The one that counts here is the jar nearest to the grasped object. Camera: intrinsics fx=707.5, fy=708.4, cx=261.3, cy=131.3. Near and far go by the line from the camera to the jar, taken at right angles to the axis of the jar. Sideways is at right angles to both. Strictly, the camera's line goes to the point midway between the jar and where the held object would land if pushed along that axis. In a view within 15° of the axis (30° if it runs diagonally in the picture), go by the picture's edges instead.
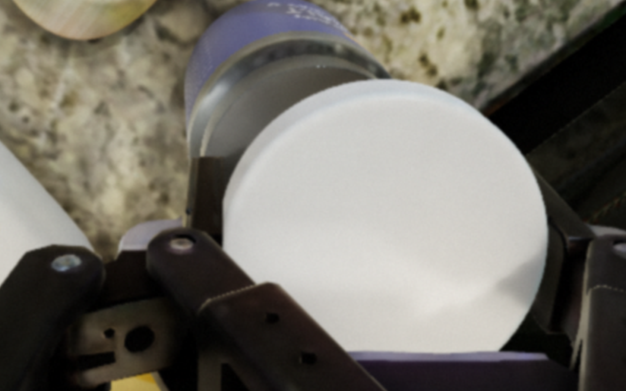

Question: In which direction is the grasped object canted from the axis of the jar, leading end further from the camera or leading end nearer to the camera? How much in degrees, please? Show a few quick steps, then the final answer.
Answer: If it were straight, the grasped object would be seen about 33° from end-on
It's seen about 27° from end-on
Its tail end leans 33 - 27 = 6° nearer to the camera, so its leading end points further from the camera
So: further, 6 deg

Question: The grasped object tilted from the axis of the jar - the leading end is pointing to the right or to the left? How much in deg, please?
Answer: right, 1 deg

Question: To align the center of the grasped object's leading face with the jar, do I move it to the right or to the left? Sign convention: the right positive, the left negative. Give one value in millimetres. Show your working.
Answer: Leading end at (375, 234), jar at (314, 176)
Gap along the axis ≈ 36.8 mm
Pushed straight on, it lands at (335, 165)
Its miss has a component of 23.4 px to the right
Scale that way ≈ 3.89 px/mm
Offset = 23.4 / 3.89 = 6.0 mm
So: -6.0
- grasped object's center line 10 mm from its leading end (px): (386, 255)
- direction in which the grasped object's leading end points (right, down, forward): [-0.06, -0.26, 0.96]
